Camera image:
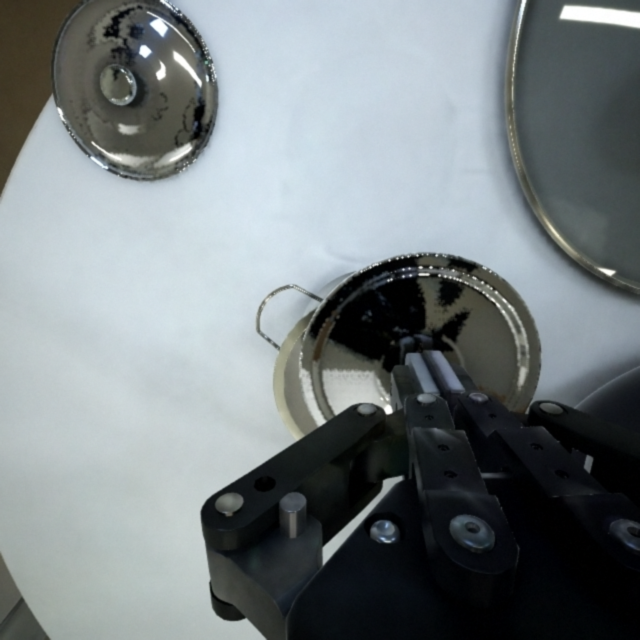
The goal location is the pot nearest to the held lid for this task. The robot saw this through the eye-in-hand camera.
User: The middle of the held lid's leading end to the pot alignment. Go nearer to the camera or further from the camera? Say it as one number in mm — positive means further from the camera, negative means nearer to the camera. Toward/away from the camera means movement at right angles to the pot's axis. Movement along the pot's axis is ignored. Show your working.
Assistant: Leading end at [417, 370], pot at [374, 390]
Gap along the axis ≈ 15.6 mm
Pushed straight on, it lands at [412, 355]
Its miss has a component of 29.2 px nearer to the camera
Scale that way ≈ 1.92 px/mm
Offset = 29.2 / 1.92 = 15.2 mm
Final answer: 15.2
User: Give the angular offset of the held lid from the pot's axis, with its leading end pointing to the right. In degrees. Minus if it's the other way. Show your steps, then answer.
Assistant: Leading end at [417, 370]
10 mm back along its center line: [421, 380]
If it were straight, that would be at [420, 381]
The difference has a component of 1.4 px to the right
At about 2.54 px/mm, that's 1.4 / 2.54 = 0.6 mm
Its tail end leans asin(0.6 / 10) = 3° that way, so its leading end points to the left
Final answer: -3
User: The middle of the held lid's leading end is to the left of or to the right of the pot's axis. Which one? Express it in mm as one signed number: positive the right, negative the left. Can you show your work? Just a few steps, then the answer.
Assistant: Leading end at [417, 370], pot at [374, 390]
Gap along the axis ≈ 15.6 mm
Pushed straight on, it lands at [412, 355]
Its miss has a component of 43.7 px to the right
Scale that way ≈ 2.16 px/mm
Offset = 43.7 / 2.16 = 20.2 mm
Final answer: 20.2
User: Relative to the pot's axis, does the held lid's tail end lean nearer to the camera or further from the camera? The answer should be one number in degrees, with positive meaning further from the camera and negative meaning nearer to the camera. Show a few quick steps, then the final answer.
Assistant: If it were straight, the held lid would be seen about 27° from end-on
It's seen about 27° from end-on
Its tail end leans 27 - 27 = 0°
Final answer: 0
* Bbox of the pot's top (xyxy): [273, 290, 481, 474]
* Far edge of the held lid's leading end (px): [432, 468]
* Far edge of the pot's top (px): [391, 474]
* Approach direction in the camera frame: [0.09, -0.34, 0.94]
